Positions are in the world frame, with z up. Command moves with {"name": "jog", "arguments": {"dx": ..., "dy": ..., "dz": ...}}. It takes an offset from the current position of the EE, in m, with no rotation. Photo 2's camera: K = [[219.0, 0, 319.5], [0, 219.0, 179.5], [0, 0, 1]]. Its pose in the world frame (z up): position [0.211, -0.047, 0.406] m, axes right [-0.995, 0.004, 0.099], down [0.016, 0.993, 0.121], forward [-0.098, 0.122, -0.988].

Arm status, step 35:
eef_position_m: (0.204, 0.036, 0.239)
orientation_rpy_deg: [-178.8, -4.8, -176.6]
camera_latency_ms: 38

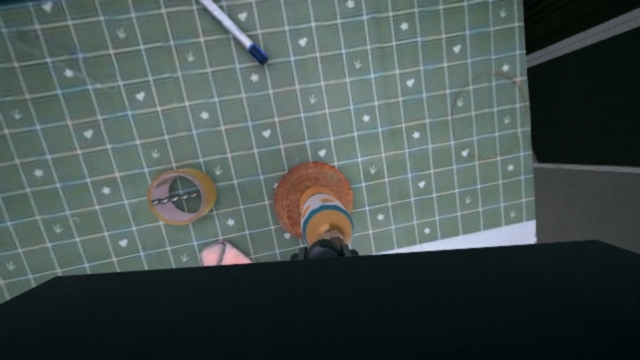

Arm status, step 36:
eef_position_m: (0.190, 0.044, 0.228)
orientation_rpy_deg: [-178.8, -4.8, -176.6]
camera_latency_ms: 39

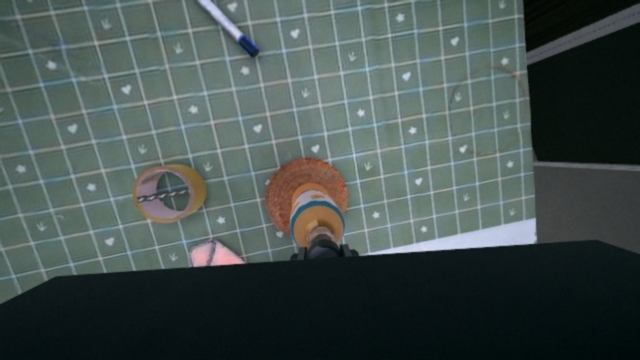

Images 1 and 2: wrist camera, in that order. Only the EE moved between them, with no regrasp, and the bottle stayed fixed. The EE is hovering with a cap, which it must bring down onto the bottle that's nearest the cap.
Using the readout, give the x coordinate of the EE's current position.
0.190
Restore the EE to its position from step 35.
{"name": "jog", "arguments": {"dx": 0.014, "dy": -0.008, "dz": 0.011}}
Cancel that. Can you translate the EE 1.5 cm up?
{"name": "jog", "arguments": {"dx": 0.000, "dy": 0.000, "dz": 0.015}}
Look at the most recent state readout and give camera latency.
39 ms
